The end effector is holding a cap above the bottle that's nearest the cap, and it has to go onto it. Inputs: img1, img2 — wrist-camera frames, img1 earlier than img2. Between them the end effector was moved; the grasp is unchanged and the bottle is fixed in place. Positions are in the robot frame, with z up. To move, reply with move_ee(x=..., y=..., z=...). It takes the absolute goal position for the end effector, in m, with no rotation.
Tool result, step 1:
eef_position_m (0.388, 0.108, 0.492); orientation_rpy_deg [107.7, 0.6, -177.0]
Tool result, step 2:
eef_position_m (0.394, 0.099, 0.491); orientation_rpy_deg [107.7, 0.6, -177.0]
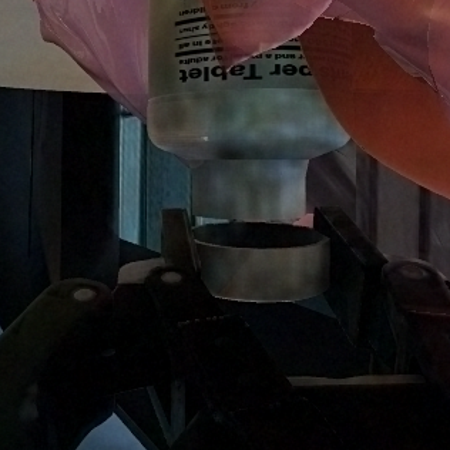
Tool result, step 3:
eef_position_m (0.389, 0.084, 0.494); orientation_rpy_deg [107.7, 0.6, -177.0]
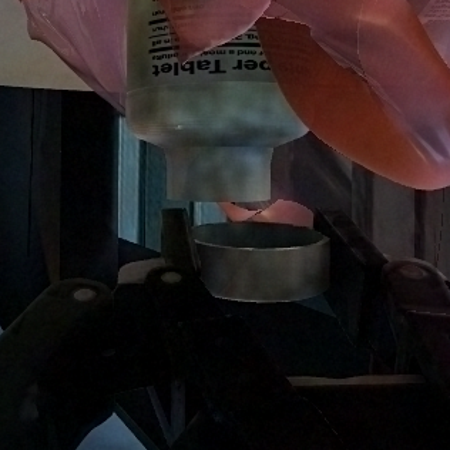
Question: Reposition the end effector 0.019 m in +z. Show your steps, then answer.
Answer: Now at (0.389, 0.084, 0.494)
Move by (0.000, 0.000, 0.019)
x: 0.389 + 0.000 = 0.389
y: 0.084 + 0.000 = 0.084
z: 0.494 + 0.019 = 0.513
Answer: move_ee(x=0.389, y=0.084, z=0.513)
